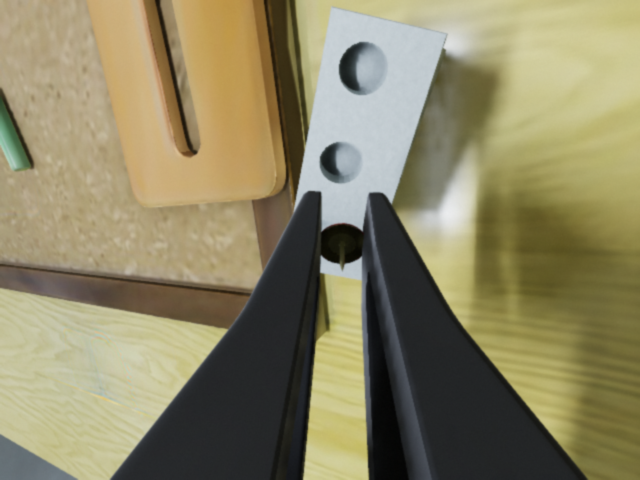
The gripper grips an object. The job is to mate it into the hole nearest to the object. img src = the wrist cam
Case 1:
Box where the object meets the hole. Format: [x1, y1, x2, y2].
[270, 100, 450, 280]
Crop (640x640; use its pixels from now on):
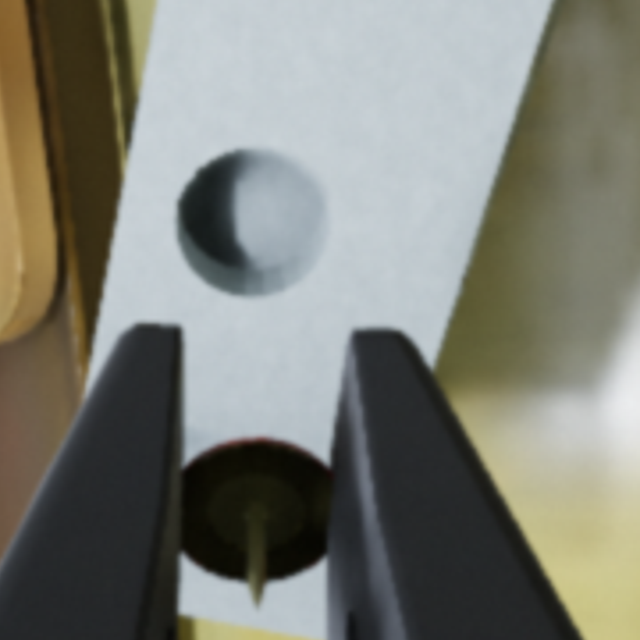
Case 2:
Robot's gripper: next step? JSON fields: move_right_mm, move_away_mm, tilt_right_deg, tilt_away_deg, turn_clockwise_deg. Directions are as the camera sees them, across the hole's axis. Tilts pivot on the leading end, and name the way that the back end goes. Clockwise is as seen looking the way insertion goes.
{"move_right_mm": 0.5, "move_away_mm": -5.8, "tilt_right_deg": 1, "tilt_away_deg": -8, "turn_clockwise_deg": 0}
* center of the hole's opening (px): (252, 224)
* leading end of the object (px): (255, 490)
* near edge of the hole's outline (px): (249, 148)
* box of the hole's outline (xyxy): [175, 148, 329, 297]
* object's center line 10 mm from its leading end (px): (256, 598)
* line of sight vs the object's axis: 37 degrees
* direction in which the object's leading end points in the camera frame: [0.04, -0.61, 0.79]
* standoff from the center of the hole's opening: 33.5 mm
